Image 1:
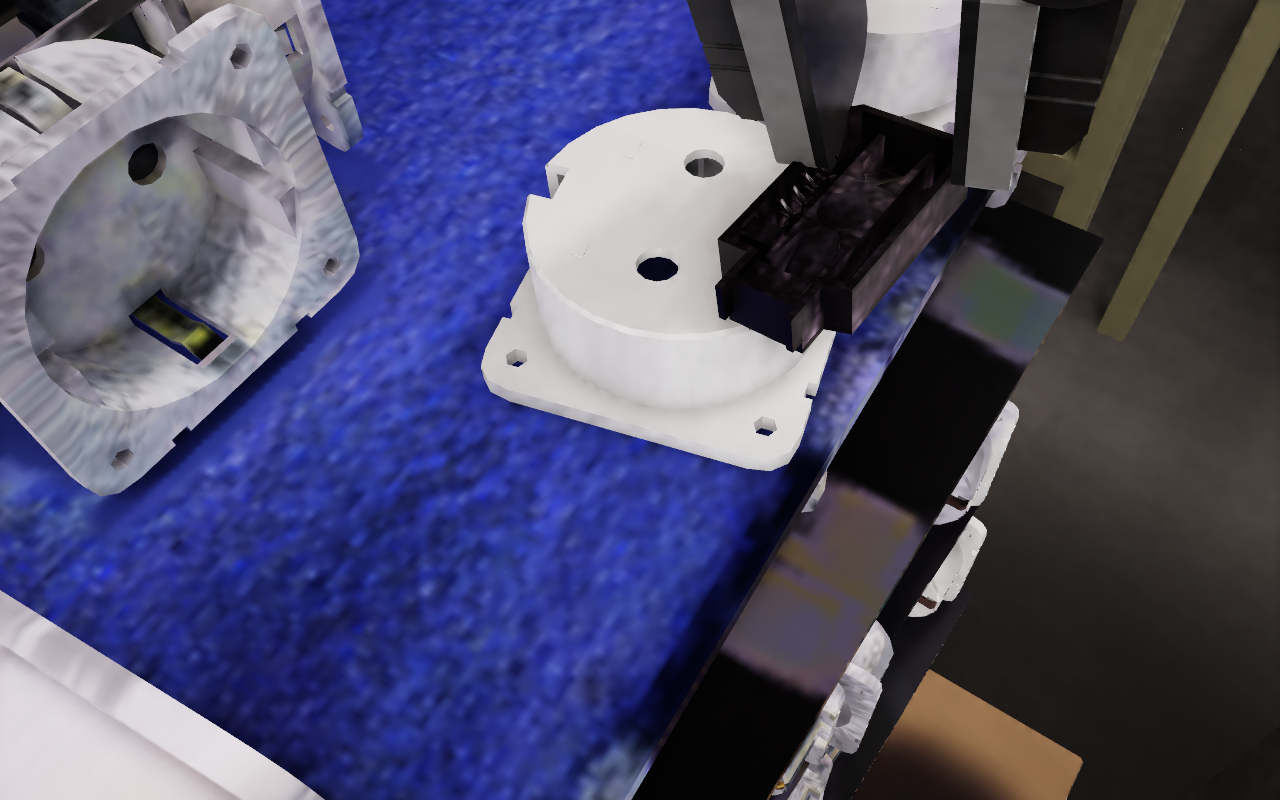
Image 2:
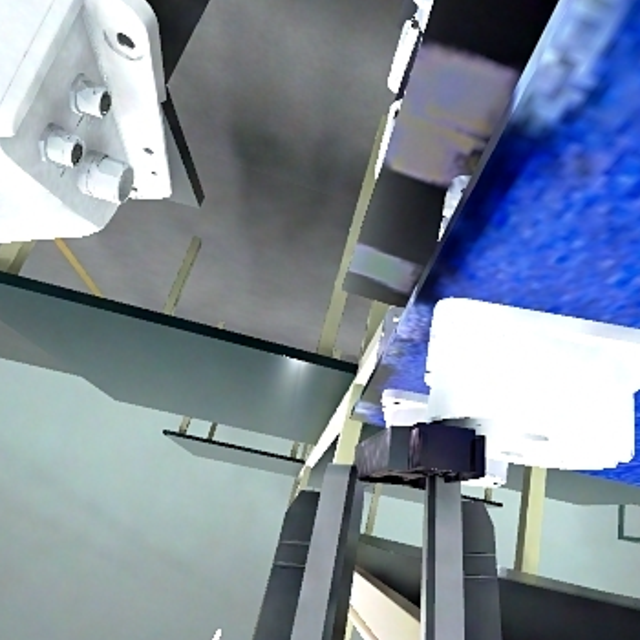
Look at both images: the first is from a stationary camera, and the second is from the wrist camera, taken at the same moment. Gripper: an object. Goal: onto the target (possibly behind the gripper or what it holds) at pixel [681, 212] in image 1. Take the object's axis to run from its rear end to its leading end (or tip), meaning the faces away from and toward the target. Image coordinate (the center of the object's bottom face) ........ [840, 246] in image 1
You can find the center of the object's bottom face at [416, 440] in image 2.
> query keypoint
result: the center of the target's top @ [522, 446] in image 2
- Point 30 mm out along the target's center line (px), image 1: [683, 14]
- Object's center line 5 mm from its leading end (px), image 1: [840, 216]
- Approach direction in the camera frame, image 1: [0.03, 0.58, 0.82]
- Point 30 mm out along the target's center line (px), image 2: [504, 610]
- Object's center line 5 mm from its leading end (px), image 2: [415, 466]
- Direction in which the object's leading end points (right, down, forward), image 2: [0.05, -0.94, 0.35]
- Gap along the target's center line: 0.0032 m
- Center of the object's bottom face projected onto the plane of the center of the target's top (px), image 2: [419, 424]
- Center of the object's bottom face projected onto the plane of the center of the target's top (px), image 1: [837, 264]

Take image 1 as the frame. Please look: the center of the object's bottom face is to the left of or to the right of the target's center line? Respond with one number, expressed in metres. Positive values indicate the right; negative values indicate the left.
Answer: 0.0202

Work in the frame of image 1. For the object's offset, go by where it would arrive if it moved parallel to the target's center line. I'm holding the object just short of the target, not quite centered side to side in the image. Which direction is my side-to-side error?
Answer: Rightward.

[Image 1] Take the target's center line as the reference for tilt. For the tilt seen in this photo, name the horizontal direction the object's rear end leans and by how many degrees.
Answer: Left, 7°

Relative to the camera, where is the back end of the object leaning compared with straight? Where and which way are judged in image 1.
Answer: Away from the camera

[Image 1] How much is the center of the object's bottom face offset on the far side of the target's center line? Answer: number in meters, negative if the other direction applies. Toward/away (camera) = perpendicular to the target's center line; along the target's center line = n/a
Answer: -0.0071

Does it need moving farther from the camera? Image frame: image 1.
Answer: Yes.

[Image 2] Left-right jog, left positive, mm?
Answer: -20.9 mm

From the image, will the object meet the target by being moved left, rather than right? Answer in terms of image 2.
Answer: No
